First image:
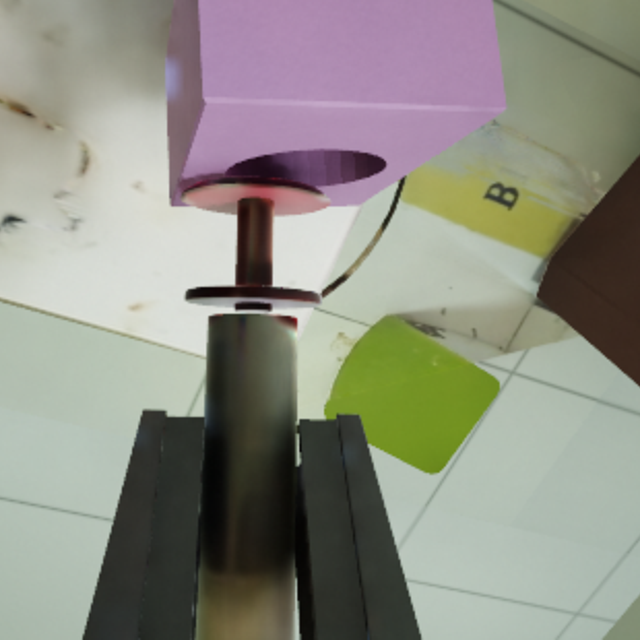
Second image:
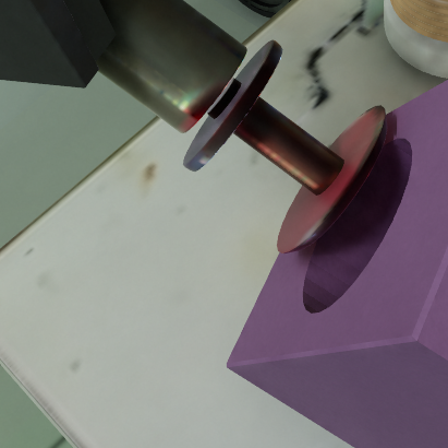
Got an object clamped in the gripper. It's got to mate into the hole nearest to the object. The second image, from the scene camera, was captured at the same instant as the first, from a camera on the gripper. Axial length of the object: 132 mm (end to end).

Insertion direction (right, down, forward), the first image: [-0.06, -0.98, 0.17]
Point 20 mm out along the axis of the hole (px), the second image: (256, 160)
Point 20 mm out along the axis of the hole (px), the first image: (312, 262)
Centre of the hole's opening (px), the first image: (306, 170)
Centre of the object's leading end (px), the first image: (256, 191)
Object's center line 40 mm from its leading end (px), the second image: (163, 53)
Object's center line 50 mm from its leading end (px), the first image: (250, 420)
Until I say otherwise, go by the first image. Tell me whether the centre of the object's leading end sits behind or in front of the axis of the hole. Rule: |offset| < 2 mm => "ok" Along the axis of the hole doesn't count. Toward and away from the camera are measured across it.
Behind
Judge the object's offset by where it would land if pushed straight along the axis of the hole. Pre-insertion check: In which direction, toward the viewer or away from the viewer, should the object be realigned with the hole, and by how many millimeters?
Toward the viewer, 6.9 mm
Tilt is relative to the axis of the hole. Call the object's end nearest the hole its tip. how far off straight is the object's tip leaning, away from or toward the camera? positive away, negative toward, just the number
+2°
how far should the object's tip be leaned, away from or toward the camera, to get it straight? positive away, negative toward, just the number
-2°
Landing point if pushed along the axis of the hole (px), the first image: (255, 183)
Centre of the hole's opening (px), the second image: (355, 223)
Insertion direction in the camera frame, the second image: [0.85, 0.53, 0.01]
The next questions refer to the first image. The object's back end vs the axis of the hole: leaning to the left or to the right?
Left
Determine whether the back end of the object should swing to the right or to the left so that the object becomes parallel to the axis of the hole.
Right
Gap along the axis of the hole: 2.0 mm
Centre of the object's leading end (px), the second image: (340, 185)
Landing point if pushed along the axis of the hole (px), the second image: (349, 191)
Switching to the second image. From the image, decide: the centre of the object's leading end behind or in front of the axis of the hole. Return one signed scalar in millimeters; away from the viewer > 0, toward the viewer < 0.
12.6
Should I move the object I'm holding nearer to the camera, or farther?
I should move it nearer.
